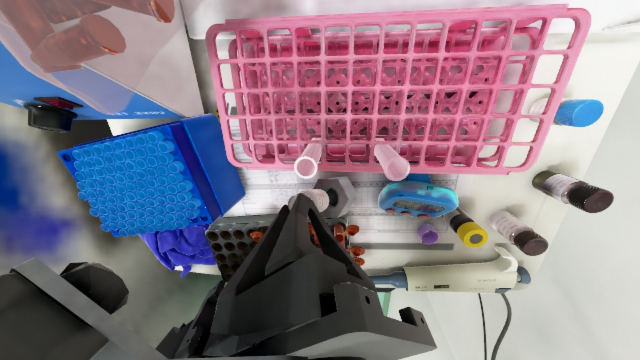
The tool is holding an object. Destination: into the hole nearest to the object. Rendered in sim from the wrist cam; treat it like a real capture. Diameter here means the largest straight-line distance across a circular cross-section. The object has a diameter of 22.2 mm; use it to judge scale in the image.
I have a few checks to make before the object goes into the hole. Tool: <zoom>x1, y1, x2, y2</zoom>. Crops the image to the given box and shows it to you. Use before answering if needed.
<zoom>290, 160, 390, 260</zoom>
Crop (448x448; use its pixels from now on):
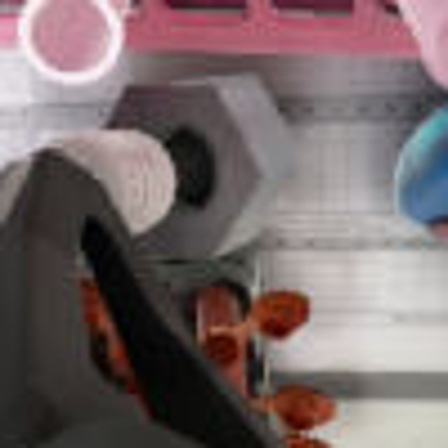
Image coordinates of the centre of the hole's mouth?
(168, 170)
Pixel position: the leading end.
(132, 179)
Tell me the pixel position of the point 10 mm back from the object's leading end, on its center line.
(110, 184)
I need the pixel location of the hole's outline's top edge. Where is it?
(158, 121)
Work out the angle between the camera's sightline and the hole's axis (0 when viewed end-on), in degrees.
21°
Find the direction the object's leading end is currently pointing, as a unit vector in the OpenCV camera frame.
[0.45, 0.00, 0.89]
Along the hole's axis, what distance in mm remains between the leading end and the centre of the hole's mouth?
Unclear from this far: probably 0 to 16 mm. A closer look would settle it.
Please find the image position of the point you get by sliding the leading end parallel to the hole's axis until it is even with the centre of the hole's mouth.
(153, 175)
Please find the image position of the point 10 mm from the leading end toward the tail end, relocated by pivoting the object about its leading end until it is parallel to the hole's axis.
(113, 183)
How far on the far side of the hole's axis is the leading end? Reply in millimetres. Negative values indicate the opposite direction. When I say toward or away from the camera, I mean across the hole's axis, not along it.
+3.8
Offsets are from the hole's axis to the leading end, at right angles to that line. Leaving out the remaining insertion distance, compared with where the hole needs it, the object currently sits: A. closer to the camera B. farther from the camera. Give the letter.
B
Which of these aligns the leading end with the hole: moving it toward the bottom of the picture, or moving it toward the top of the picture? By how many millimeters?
Up, 0.5 mm
